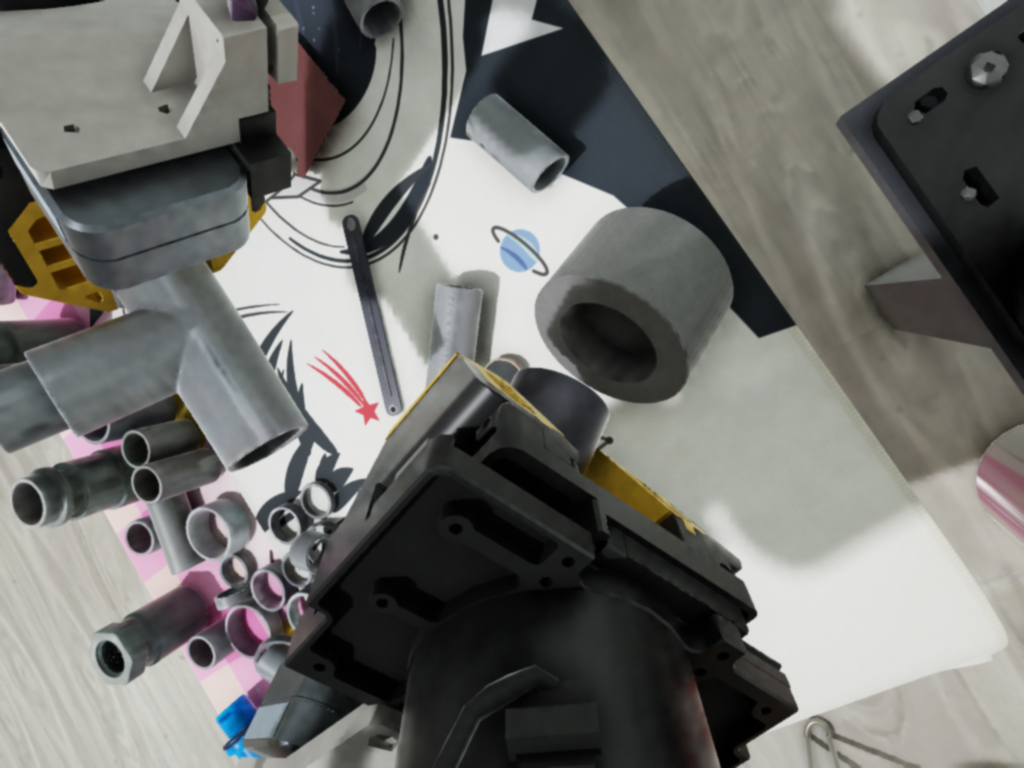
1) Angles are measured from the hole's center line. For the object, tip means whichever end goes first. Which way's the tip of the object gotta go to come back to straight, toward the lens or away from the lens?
Away

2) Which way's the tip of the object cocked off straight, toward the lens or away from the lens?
Toward

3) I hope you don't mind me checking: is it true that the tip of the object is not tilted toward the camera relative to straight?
No

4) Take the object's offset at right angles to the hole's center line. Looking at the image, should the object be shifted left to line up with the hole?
No

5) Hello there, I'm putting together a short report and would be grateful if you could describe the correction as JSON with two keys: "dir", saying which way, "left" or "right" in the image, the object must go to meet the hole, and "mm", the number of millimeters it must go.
{"dir": "right", "mm": 2}

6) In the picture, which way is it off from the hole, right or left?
left

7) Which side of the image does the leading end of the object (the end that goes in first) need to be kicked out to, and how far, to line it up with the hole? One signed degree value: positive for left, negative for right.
-8.8°

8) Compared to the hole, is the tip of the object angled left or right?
Left.

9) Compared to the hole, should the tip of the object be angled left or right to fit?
Right.
